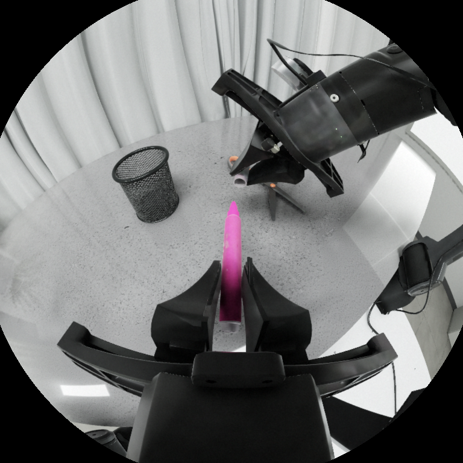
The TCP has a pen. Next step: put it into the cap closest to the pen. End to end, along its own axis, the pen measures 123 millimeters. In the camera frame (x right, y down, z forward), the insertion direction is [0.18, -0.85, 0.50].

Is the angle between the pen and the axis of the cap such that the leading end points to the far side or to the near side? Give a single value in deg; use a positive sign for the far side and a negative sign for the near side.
8
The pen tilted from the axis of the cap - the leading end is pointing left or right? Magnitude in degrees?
Left, 8°
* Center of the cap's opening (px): [239, 182]
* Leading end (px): [233, 201]
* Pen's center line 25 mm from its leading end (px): [233, 219]
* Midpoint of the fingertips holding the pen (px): [231, 269]
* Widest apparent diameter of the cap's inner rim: 11 px
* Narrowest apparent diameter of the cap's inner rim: 8 px
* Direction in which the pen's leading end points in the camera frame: [0.03, -0.80, 0.61]
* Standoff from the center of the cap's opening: 24.8 mm
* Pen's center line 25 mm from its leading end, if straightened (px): [229, 221]
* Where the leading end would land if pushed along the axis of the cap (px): [237, 185]
